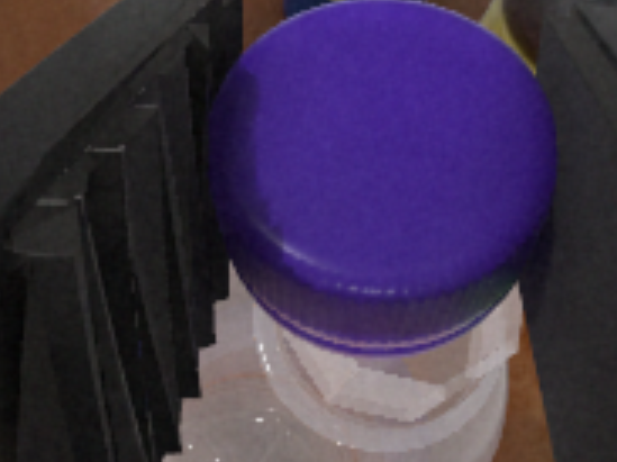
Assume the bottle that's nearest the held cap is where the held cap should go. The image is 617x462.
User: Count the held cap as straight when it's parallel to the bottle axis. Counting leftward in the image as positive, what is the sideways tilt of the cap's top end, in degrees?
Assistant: 11°
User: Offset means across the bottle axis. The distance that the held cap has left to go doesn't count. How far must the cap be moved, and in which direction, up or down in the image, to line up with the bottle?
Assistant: 5.1 mm down
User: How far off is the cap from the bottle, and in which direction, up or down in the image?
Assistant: 5.1 mm up
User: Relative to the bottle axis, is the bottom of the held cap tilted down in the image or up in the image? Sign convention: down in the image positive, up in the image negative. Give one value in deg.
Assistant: 2
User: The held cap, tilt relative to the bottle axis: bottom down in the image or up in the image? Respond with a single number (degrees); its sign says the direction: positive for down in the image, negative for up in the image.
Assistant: 2
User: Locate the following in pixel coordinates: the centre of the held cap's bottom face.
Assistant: (377, 215)
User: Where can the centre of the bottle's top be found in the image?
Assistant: (417, 281)
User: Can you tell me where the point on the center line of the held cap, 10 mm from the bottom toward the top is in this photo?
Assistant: (381, 164)
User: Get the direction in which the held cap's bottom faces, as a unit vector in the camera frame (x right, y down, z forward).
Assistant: [-0.03, 0.54, 0.84]
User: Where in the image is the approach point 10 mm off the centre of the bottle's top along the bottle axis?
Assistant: (447, 244)
